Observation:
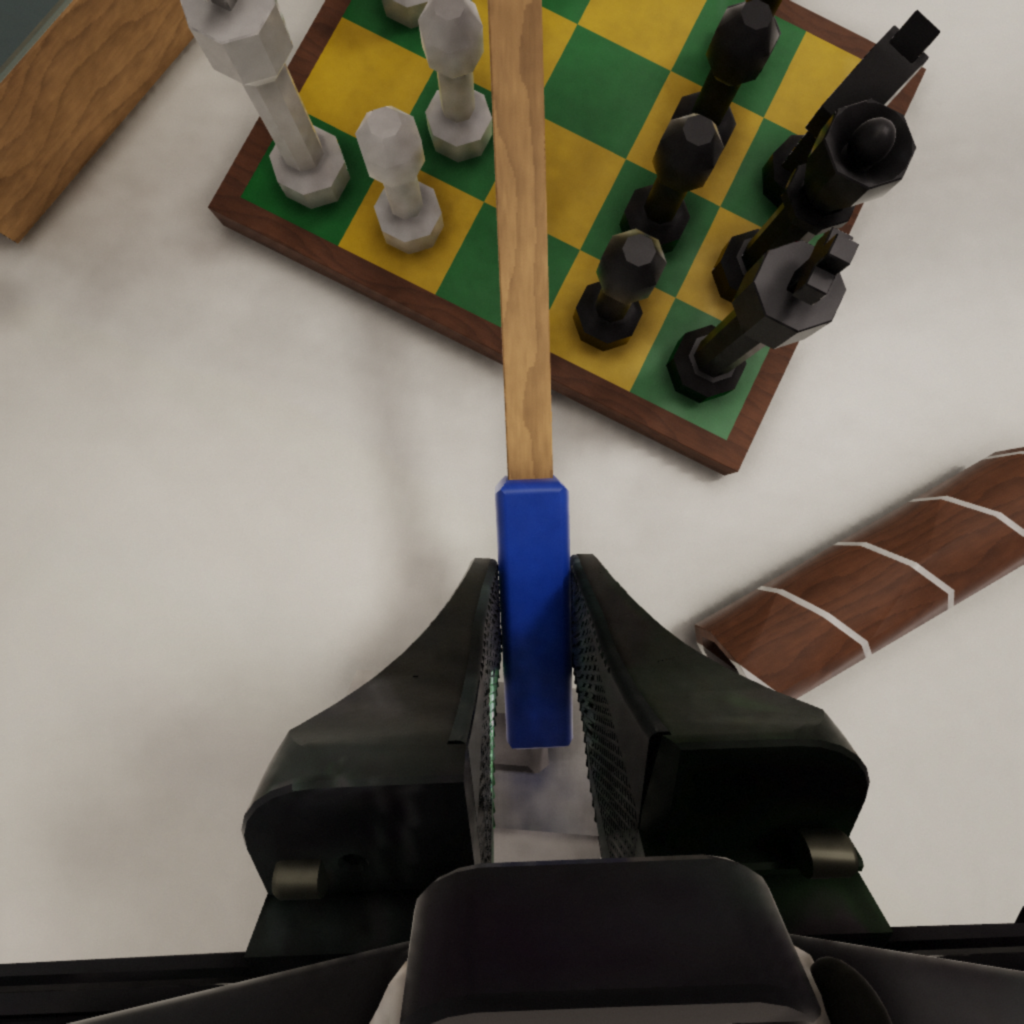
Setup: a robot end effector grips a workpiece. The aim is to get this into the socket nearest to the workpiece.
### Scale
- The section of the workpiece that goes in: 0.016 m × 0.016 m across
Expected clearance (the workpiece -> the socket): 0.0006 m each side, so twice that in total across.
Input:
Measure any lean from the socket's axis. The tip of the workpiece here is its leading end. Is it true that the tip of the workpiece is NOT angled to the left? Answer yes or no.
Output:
yes
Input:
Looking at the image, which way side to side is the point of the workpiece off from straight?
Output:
Right
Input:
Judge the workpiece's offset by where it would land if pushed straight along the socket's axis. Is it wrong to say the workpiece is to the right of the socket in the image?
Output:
No
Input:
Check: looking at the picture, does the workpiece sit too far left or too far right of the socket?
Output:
Too far right
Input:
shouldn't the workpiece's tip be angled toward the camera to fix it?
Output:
no
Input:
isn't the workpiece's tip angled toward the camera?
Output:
yes
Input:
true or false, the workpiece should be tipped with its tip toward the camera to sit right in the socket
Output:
false
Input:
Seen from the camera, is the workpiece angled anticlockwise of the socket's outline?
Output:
Yes
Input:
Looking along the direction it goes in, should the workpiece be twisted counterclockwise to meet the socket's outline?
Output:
No.
